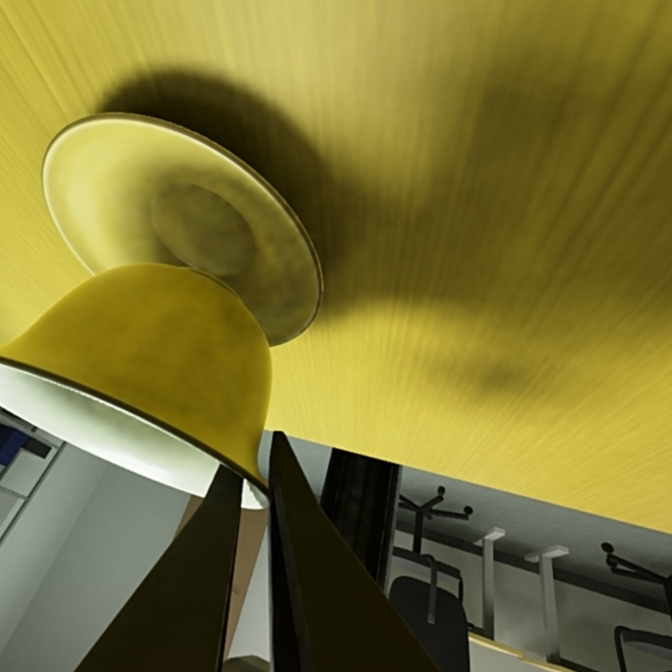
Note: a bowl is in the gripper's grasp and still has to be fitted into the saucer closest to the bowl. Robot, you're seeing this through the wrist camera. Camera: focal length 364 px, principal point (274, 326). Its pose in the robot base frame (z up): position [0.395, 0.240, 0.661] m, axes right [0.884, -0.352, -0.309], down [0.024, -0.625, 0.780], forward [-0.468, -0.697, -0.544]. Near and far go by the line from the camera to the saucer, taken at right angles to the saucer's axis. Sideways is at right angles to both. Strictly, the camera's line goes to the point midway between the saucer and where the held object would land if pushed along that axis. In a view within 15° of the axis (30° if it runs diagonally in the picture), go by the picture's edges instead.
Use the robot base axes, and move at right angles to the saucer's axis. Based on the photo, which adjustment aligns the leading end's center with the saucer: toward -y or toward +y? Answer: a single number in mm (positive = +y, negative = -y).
15.6
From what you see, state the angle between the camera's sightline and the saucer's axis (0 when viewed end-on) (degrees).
55 degrees
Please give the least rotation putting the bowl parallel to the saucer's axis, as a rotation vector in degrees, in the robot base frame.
[-1, 0, 0]
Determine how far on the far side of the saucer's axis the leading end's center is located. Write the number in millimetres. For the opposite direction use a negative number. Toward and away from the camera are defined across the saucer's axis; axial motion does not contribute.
9.9
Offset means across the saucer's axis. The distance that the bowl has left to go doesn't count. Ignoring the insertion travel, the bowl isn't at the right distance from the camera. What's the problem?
It's too far from the camera.
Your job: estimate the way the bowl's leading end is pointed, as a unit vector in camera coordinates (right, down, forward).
[0.31, -0.79, 0.53]
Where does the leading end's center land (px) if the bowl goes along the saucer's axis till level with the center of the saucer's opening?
(204, 298)
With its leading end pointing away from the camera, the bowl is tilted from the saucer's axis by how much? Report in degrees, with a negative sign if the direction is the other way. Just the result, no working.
-1
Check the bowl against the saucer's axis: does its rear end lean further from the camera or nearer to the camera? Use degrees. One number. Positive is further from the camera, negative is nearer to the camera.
1
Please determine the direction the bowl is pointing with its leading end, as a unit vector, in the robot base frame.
[0.01, 0.01, -1.00]
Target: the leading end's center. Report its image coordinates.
(203, 299)
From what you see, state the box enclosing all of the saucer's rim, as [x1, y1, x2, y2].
[47, 125, 313, 346]
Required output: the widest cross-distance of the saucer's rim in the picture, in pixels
301 px
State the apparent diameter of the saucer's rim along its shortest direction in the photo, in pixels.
171 px
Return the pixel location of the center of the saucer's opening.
(181, 266)
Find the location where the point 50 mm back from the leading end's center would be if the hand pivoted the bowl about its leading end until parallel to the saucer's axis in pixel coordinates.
(131, 427)
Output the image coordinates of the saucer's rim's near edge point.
(232, 166)
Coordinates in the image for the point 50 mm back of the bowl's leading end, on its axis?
(132, 428)
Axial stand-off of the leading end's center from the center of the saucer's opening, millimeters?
0.8 mm
